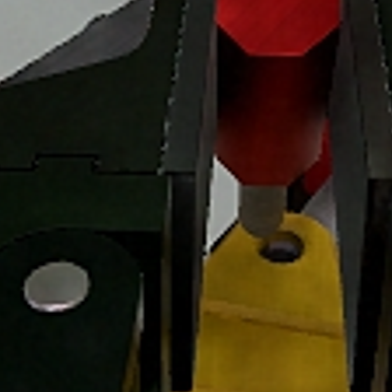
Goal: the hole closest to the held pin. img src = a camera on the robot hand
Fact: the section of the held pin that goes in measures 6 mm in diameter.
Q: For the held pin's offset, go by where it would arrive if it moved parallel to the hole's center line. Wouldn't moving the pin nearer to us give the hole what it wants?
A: No

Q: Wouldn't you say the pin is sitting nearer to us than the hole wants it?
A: Yes

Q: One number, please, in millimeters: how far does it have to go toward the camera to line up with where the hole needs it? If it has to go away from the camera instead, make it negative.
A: -7.5 mm

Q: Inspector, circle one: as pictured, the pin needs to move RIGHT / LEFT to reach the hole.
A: Right

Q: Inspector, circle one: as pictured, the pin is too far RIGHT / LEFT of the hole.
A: Left

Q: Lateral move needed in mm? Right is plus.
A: 3.1 mm

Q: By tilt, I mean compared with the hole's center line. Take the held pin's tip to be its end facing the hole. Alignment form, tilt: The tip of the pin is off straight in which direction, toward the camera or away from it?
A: The tip is off straight by 24.8° away from the camera.

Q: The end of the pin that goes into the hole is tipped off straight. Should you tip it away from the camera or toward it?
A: toward
